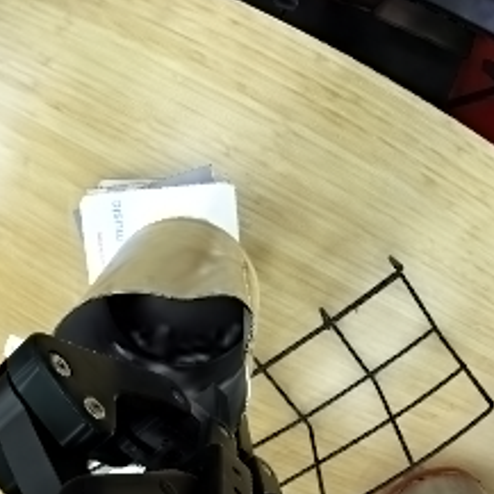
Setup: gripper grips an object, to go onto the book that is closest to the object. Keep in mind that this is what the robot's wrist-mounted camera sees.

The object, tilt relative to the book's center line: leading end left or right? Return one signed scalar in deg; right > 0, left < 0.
0

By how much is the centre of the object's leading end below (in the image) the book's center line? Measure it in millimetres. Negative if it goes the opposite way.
-1.5

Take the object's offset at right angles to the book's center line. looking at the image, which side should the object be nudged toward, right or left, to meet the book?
left

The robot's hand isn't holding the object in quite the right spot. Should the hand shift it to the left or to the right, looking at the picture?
It should shift it to the left.

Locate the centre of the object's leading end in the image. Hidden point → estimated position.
[180, 294]

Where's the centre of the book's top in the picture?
[161, 259]

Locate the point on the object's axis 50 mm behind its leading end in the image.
[161, 336]

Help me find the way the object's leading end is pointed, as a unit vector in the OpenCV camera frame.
[0.07, -0.17, 0.98]

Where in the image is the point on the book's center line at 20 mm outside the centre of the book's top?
[154, 267]

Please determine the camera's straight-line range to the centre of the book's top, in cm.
31.0 cm

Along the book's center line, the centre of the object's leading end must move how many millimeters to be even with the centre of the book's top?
Unclear from this far: roughly 51 to 83 mm. A closer look would settle it.

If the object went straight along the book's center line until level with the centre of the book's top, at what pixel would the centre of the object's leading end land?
[198, 257]
